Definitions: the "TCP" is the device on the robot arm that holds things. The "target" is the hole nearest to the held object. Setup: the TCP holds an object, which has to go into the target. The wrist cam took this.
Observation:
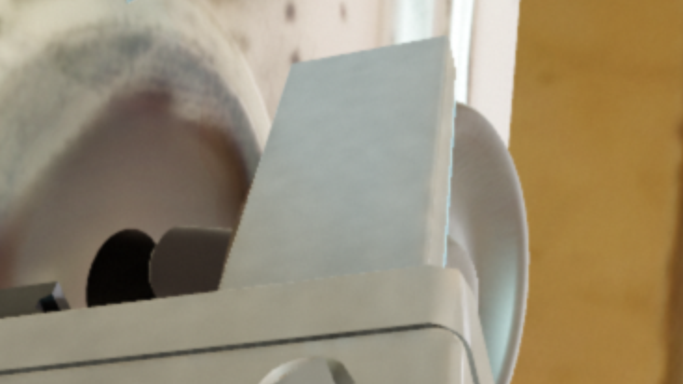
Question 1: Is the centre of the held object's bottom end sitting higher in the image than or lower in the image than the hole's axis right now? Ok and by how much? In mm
Higher, 5 mm

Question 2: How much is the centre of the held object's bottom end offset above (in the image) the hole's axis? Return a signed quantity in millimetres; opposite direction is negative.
5

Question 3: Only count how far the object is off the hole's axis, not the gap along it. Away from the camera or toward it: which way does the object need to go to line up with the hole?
away

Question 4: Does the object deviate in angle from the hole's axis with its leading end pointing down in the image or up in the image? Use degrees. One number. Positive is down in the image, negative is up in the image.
-1

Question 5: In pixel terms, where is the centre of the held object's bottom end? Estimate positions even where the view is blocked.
[174, 266]

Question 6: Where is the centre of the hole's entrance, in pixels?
[126, 286]

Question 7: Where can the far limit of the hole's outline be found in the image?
[163, 291]

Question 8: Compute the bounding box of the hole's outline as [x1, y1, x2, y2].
[85, 228, 164, 343]

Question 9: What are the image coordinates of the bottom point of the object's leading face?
[166, 308]

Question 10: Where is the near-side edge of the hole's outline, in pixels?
[86, 280]

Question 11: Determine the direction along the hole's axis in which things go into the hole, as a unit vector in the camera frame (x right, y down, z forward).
[-0.80, -0.11, 0.60]

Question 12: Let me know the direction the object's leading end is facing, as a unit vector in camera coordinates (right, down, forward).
[-0.79, -0.12, 0.60]

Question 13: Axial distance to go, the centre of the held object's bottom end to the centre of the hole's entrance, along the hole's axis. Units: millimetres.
12 mm

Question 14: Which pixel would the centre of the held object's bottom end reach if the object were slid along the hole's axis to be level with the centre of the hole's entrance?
[123, 258]
